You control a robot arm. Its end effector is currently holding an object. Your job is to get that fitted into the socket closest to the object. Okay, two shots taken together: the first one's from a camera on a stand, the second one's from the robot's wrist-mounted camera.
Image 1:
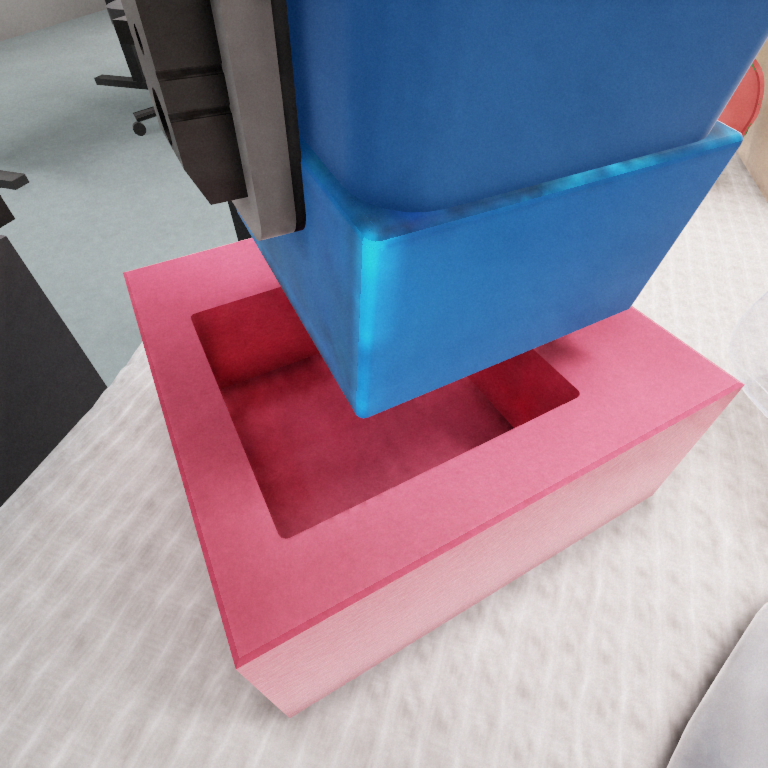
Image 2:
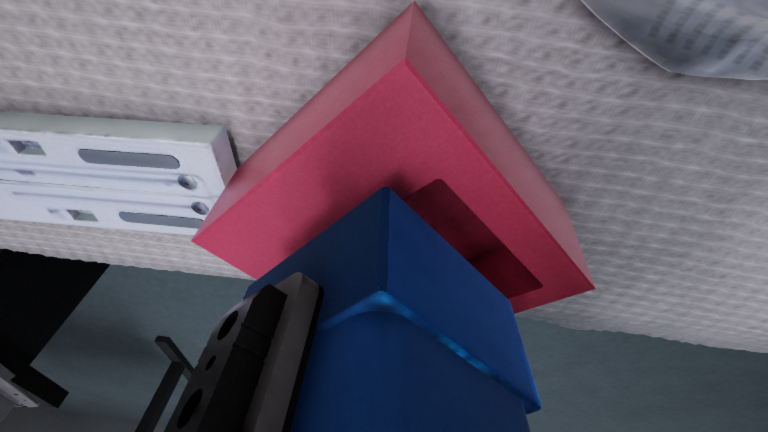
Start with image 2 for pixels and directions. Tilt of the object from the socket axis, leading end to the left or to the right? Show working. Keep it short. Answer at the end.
Leading end at x=379, y=295
30 mm back along its center line: x=375, y=381
If it were straight, that would be at x=367, y=386
The difference has a component of 8.0 px to the right
At about 3.56 px/mm, that's 8.0 / 3.56 = 2.2 mm
Its back end leans asin(2.2 / 30) = 4° that way, so its leading end points to the left
=> left

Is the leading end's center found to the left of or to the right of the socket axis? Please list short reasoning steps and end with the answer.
Leading end at x=379, y=295, socket at x=420, y=272
Gap along the axis ≈ 18.2 mm
Pushed straight in, it lands at x=384, y=254
Its miss has a component of 37.7 px to the left
Scale that way ≈ 2.6 px/mm
Offset = 37.7 / 2.6 = 14.5 mm
=> left

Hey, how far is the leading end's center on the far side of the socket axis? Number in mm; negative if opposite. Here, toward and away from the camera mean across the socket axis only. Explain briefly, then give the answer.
Image 2: leading end at x=379, y=295, socket at x=420, y=272
Image 1: leading end at x=424, y=255, socket at x=369, y=351
Let g be the gap along the axis, d the offset away from image 2's camera, and s the offset to the right in image 2
s ≈ -14.5 mm
In image 2 it looks 8.5 mm out along the axis: 0.8 g + 0.6 d + 0.04 s = 8.5
In image 1 it looks 13.3 mm across the axis (right is positive): -0.95 d - 0.31 s = 13.3
Solving: g = 18.3 mm, d = -9.3 mm
=> -9.3

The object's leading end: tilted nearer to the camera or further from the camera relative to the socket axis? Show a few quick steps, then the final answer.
If it were straight, the object would be seen about 57° from end-on
It's seen about 51° from end-on
Its back end leans 57 - 51 = 6° nearer to the camera, so its leading end points further from the camera
=> further
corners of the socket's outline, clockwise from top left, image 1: x=189, y=315, x=418, y=244, x=583, y=394, x=281, y=542
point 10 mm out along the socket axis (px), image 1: x=367, y=318
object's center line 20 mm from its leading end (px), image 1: x=439, y=168
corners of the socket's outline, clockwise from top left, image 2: x=300, y=259, x=439, y=176, x=544, y=286, x=409, y=331
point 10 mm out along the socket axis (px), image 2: x=420, y=294
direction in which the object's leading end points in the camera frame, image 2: [0.03, -0.63, 0.78]
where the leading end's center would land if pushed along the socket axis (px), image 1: x=420, y=318

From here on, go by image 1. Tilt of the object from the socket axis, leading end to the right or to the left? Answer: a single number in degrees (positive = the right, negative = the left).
-5

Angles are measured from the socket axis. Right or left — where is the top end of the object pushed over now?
It is pushed over to the right.

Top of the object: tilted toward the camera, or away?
Toward
